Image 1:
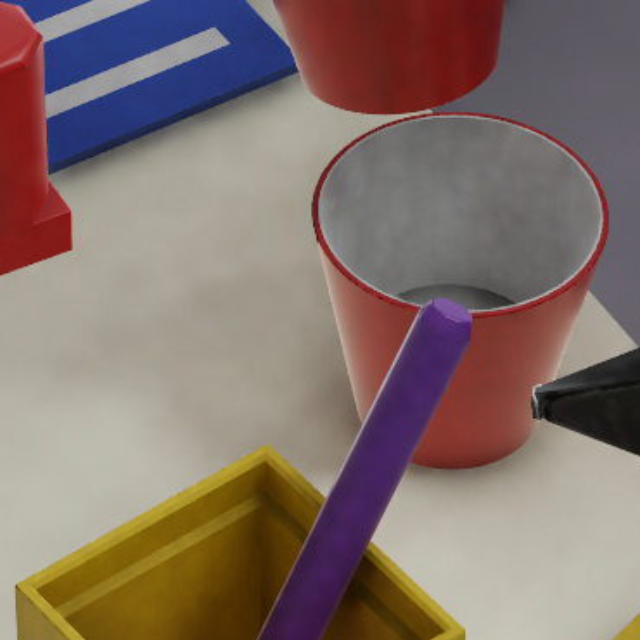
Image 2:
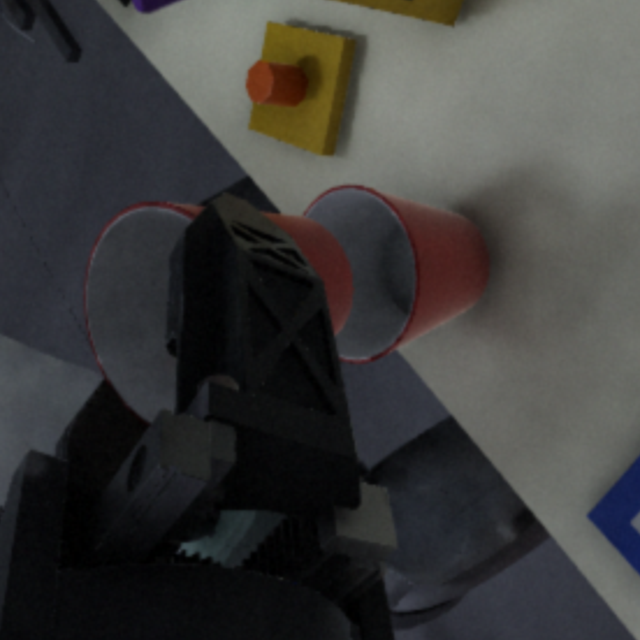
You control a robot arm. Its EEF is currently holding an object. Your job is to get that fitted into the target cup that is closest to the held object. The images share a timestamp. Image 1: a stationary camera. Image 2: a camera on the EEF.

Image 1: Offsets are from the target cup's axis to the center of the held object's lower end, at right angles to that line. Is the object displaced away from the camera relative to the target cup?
Yes
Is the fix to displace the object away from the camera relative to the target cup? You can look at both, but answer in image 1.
No
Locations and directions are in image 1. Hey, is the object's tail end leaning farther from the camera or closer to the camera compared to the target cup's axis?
farther
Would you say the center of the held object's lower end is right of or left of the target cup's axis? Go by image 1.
left
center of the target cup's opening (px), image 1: [460, 211]
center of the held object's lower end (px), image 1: [399, 61]
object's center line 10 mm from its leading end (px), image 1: [393, 12]
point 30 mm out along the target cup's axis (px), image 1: [467, 88]
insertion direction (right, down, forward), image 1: [-0.02, 0.69, 0.72]
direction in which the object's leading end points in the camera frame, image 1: [0.11, 0.80, 0.60]
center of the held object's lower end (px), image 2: [297, 281]
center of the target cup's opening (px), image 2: [349, 274]
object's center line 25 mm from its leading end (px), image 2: [236, 301]
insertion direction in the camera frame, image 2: [0.82, 0.01, 0.58]
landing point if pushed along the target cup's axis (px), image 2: [380, 272]
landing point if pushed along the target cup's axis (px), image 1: [393, 197]
